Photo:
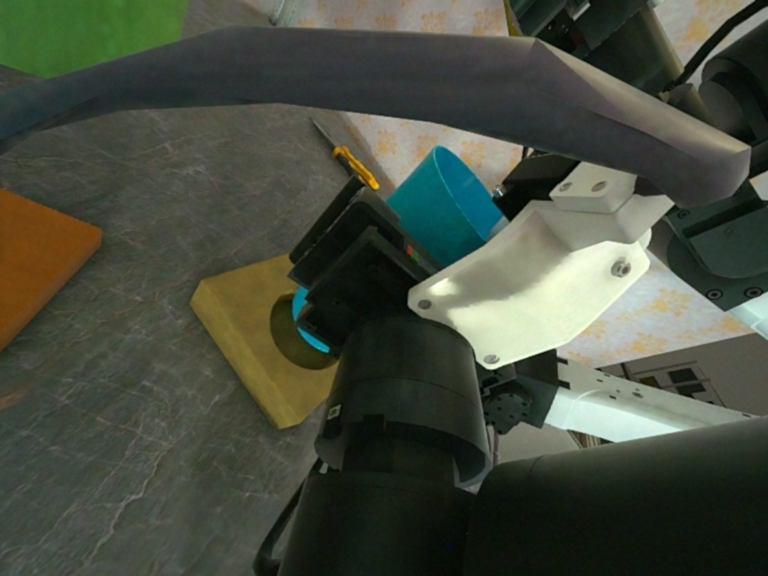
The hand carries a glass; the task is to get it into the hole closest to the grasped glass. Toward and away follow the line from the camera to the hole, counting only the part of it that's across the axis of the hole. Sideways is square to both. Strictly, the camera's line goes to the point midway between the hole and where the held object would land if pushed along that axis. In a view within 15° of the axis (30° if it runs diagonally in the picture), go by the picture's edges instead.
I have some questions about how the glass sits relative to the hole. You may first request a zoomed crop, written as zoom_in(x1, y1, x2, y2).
zoom_in(160, 80, 500, 420)
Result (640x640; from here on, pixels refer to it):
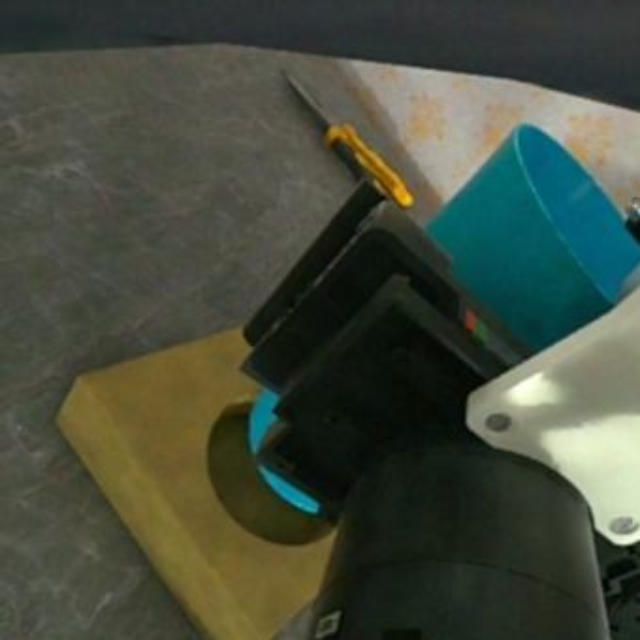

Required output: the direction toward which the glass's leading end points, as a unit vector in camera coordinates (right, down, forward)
[-0.66, 0.45, 0.60]

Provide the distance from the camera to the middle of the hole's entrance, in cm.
25.2 cm

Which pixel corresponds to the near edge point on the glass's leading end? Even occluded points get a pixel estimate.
(266, 479)

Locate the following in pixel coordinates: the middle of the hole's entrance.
(289, 463)

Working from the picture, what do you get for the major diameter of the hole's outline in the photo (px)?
165

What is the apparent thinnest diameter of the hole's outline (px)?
140

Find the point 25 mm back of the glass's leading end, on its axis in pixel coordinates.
(347, 421)

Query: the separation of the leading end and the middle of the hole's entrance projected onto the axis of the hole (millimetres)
2.0

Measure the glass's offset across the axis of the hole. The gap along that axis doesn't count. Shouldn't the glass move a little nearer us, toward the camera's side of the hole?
Yes

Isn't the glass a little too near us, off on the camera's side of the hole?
No

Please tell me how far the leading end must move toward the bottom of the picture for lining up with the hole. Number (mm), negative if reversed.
0.1

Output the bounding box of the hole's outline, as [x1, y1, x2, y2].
[206, 390, 356, 546]

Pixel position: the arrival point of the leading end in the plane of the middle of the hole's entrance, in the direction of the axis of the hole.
(317, 442)

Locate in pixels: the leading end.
(319, 441)

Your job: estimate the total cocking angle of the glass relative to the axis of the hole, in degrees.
1
